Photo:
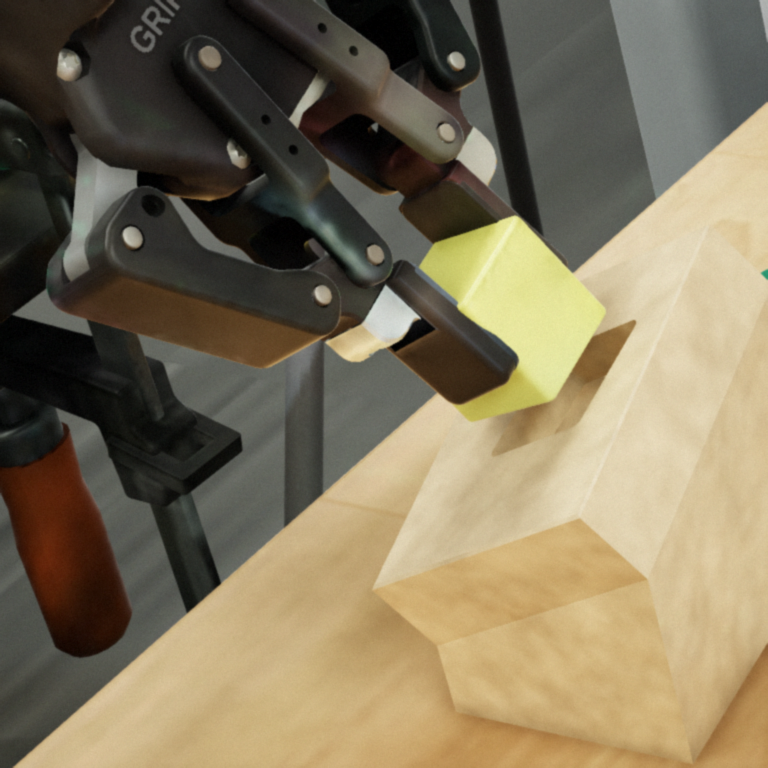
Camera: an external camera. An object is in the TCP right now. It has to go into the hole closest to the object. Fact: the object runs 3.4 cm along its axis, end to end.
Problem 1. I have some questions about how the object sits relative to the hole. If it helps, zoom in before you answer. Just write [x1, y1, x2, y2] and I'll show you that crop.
[330, 180, 720, 570]
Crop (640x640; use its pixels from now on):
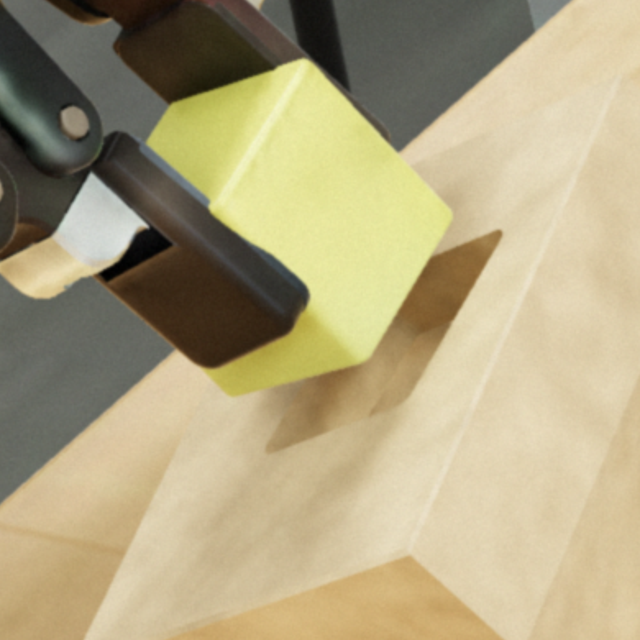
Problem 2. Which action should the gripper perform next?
Swing the object's back end 3° toward the bottom of the picture and 5° to the far side, pivoting on its leading end. Then push it straight in.
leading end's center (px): (342, 307)
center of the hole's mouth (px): (382, 342)
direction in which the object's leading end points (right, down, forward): [0.64, 0.64, 0.43]
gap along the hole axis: 8 mm
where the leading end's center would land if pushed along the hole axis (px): (381, 343)
